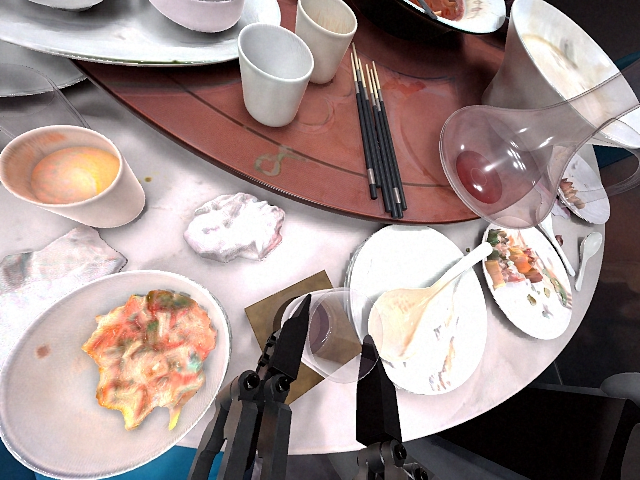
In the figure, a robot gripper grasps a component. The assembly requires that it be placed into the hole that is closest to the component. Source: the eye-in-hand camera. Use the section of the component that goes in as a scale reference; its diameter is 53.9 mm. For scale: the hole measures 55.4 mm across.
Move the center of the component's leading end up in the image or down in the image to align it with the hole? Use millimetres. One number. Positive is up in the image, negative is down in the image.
-2.6
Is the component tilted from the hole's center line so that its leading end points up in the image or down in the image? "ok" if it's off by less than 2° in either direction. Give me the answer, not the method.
ok
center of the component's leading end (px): [307, 323]
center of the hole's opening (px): [302, 325]
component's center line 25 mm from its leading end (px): [319, 326]
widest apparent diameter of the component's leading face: 59 px
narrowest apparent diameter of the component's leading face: 52 px
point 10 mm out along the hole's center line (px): [304, 326]
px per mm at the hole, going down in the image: 1.1
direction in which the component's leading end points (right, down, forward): [-0.40, 0.25, 0.88]
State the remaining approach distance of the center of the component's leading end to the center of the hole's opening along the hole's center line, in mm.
Unclear from nearly end-on: probably 0 to 24 mm. A side view would settle it.
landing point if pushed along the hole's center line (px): [302, 322]
